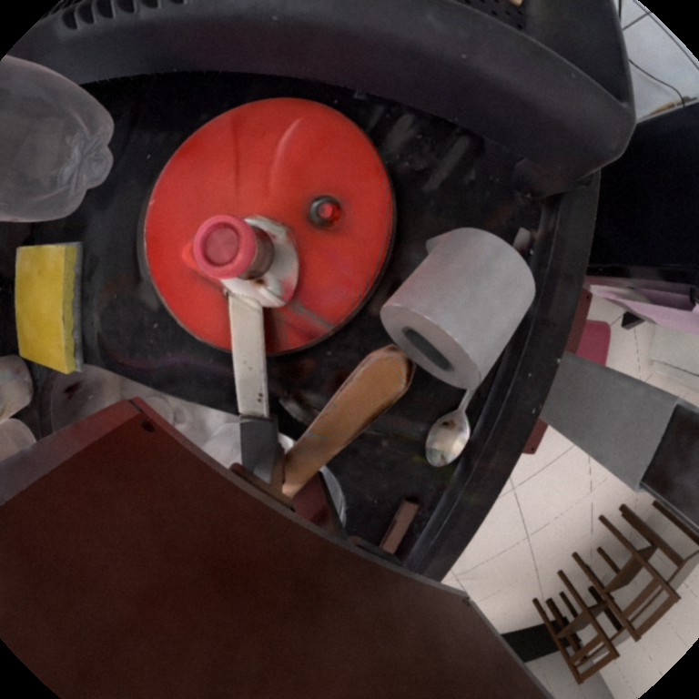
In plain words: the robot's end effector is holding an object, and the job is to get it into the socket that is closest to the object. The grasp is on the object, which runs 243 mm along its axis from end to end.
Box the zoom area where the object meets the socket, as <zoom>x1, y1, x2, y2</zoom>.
<zoom>290, 250, 540, 500</zoom>
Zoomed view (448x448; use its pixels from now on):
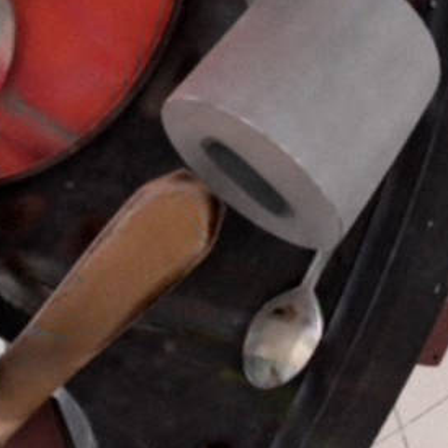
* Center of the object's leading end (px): [206, 185]
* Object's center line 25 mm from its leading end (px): [147, 248]
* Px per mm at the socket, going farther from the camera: 1.2
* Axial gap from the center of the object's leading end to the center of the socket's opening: 5.6 mm
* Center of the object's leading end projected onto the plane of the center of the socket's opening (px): [217, 170]

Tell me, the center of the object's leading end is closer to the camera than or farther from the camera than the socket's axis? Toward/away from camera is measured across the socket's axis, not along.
Farther

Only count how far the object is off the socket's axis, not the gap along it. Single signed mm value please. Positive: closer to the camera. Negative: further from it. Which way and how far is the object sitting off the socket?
-10.8

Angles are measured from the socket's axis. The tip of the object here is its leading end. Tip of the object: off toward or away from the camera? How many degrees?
Toward, 14°

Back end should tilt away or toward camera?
toward

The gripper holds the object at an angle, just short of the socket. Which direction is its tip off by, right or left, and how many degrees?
Right, 3 degrees
